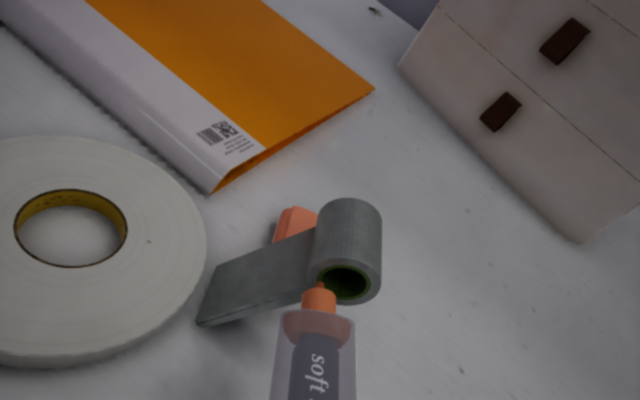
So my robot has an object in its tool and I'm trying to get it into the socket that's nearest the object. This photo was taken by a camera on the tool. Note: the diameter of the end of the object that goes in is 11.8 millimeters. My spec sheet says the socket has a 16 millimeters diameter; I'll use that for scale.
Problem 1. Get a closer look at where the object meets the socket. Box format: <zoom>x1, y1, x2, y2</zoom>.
<zoom>260, 230, 430, 400</zoom>
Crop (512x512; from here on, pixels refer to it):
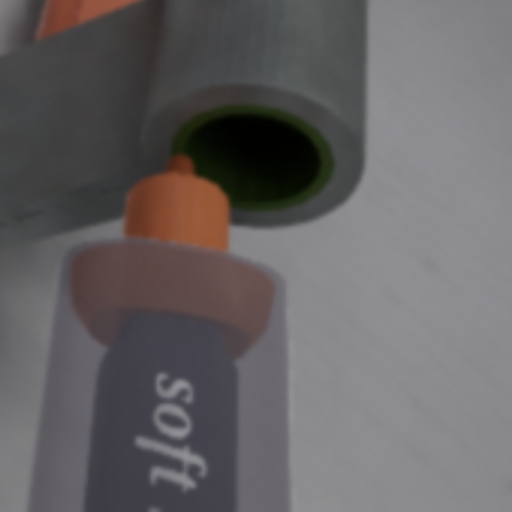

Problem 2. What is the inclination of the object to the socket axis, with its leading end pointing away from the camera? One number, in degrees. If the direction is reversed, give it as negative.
-0.6

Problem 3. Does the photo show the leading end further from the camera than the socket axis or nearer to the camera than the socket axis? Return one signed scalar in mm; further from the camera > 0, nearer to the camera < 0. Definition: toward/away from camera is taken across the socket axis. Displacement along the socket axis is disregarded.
0.6

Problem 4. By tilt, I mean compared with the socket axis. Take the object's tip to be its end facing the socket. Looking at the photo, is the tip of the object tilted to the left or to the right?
To the left.

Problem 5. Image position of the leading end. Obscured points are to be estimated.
[180, 157]

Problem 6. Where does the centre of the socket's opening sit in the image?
[251, 159]

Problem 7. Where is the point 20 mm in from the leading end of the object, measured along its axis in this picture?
[172, 308]

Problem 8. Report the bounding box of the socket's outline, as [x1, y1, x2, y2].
[184, 113, 320, 203]

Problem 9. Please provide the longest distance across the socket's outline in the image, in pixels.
137

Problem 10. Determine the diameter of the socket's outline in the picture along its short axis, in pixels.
88

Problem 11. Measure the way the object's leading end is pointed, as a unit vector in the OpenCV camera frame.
[0.04, -0.65, 0.76]

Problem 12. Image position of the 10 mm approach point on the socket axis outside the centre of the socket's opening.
[244, 230]

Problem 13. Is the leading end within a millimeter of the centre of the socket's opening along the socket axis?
yes

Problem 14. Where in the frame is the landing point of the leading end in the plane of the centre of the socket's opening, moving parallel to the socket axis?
[181, 153]
